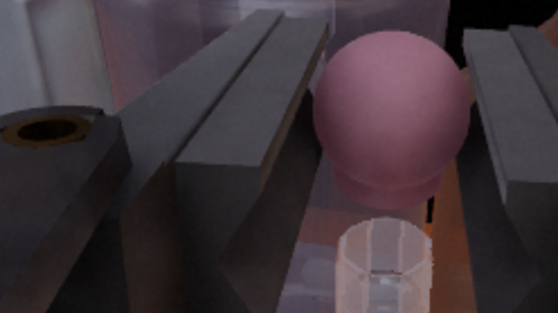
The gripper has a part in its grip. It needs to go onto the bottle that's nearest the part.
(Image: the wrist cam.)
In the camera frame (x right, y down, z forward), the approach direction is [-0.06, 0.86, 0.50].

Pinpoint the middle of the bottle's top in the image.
(386, 246)
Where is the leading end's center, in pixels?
(388, 172)
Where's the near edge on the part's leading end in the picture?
(386, 210)
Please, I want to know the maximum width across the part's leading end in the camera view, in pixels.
112 px
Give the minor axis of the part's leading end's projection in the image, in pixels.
70 px
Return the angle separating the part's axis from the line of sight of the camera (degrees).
51.1°
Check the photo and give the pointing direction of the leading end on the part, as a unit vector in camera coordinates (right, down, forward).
[-0.08, 0.82, 0.56]
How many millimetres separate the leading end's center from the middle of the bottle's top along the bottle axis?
16 mm
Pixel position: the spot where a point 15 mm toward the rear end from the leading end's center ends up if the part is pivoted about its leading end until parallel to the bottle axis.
(391, 96)
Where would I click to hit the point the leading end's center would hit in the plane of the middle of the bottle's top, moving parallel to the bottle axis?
(384, 246)
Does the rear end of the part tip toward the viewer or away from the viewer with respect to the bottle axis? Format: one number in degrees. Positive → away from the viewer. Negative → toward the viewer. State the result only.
-4.3
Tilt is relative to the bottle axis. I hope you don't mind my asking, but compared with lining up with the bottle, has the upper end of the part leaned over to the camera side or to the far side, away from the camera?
Camera side
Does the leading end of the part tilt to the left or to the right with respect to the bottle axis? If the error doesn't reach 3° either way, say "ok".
ok
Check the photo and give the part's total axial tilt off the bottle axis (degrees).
4.3°
